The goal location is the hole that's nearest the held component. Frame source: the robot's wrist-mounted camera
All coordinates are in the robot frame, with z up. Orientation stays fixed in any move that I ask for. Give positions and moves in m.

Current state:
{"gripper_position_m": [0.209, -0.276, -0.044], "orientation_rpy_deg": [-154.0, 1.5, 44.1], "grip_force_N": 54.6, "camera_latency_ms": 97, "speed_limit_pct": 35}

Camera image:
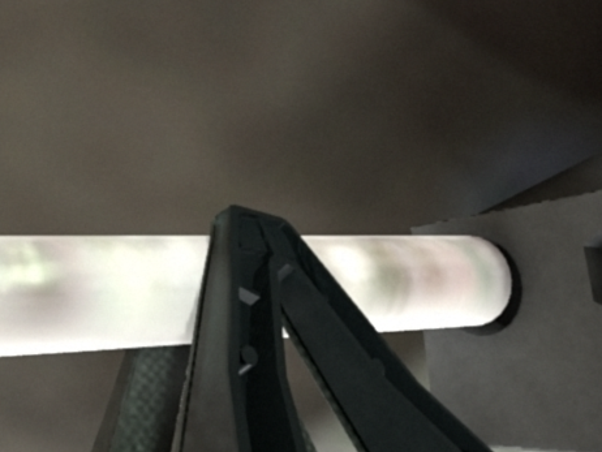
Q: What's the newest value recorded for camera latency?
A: 97 ms
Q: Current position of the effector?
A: [0.209, -0.276, -0.044]
